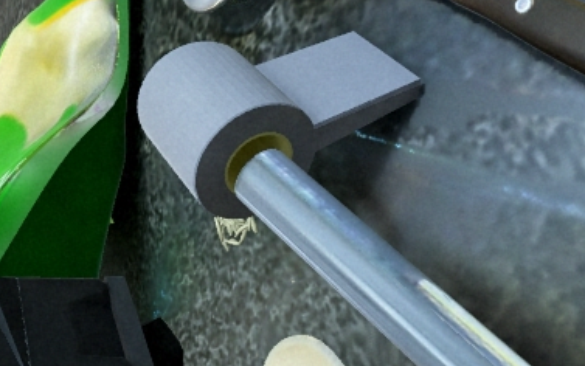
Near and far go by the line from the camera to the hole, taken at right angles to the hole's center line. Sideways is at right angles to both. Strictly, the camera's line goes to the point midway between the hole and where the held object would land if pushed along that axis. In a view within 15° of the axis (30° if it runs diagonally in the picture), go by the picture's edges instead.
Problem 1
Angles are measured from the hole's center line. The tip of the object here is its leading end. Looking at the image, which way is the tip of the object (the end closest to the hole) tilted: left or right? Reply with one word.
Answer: left

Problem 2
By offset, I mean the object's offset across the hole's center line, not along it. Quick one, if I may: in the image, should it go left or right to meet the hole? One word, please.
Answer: right

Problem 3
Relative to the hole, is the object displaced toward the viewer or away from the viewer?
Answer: Toward the viewer

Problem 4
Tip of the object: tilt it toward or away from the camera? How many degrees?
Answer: Away, 10°

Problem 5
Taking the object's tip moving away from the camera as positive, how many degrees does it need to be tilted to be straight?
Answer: 10°

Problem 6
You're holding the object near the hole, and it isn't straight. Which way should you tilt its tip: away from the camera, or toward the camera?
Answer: away
